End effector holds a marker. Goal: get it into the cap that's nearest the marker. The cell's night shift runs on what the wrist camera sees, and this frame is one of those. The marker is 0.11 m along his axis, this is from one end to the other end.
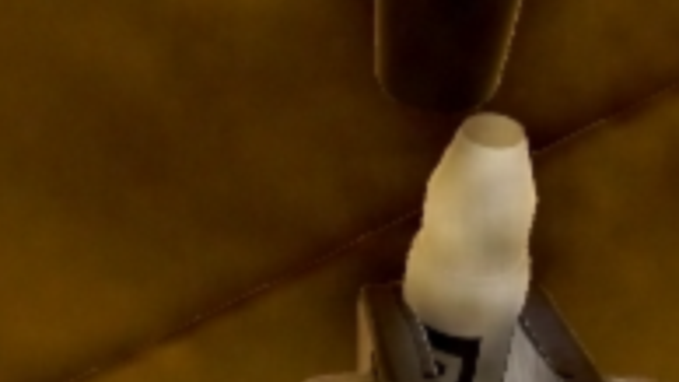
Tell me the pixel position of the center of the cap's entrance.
[436, 79]

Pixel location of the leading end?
[492, 130]

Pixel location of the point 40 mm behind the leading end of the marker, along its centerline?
[452, 351]

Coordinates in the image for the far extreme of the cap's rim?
[442, 50]

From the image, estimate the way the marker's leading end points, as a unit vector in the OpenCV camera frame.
[0.02, -0.75, -0.66]

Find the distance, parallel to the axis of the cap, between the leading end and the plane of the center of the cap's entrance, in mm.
5 mm

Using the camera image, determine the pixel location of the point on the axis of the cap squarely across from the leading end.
[432, 115]
